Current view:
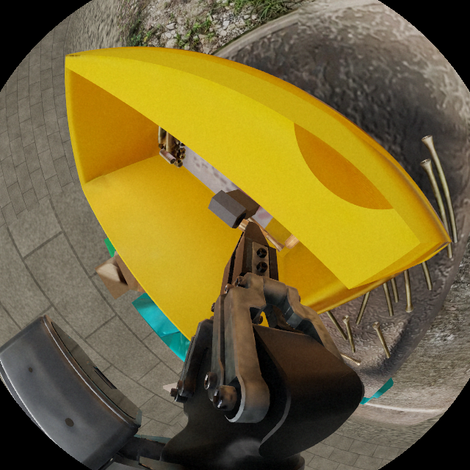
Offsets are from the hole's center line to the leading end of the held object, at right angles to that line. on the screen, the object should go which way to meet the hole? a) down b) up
b
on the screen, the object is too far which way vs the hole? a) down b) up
a
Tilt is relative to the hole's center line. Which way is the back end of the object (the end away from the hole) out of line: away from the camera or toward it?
Away from the camera
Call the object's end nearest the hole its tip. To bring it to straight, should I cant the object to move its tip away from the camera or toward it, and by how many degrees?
Tip away from the camera, 12°
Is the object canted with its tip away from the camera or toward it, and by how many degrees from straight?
Tip toward the camera, 12°
